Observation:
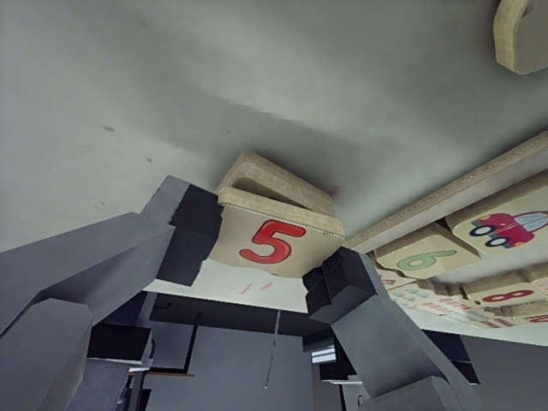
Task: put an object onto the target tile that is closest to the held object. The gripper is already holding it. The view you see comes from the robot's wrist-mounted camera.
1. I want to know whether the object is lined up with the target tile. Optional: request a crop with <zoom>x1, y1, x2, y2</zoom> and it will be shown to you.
<zoom>160, 140, 370, 350</zoom>
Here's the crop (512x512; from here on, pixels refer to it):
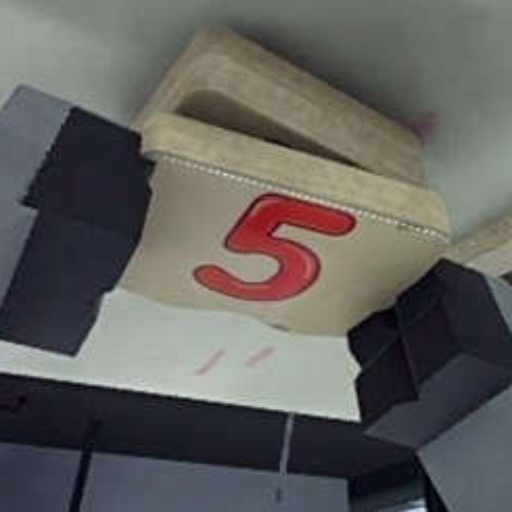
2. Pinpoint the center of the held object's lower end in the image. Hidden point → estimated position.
[268, 227]
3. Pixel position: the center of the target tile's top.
[265, 208]
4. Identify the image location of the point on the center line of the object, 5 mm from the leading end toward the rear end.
[265, 261]
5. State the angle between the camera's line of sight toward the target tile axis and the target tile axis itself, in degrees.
56°
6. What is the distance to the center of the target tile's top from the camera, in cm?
7.0 cm
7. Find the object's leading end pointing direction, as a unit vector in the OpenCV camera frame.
[0.05, -0.70, 0.71]
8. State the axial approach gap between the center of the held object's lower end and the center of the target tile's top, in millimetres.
3.0 mm
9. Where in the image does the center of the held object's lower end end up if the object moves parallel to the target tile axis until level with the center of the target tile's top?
[268, 208]
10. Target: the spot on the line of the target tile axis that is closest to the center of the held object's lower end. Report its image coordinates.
[264, 227]
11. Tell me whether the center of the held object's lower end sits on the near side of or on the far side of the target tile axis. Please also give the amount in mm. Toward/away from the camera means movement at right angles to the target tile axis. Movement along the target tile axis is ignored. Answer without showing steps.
0.0 mm
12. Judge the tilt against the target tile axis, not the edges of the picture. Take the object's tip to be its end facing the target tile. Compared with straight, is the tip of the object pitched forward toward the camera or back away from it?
The tip is pitched back away from the camera.
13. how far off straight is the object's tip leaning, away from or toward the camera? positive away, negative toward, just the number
+5°
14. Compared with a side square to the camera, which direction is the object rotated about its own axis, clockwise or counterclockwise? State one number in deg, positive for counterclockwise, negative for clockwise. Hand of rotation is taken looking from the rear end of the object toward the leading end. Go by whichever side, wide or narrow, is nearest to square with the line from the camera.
-17
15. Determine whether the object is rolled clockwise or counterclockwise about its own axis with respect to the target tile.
counterclockwise
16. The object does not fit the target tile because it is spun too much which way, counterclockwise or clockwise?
counterclockwise
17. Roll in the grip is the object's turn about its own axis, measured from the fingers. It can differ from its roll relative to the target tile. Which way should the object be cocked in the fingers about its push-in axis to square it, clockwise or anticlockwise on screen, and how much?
clockwise, 9°
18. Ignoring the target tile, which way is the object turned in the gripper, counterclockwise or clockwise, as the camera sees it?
It's turned counterclockwise in the gripper.
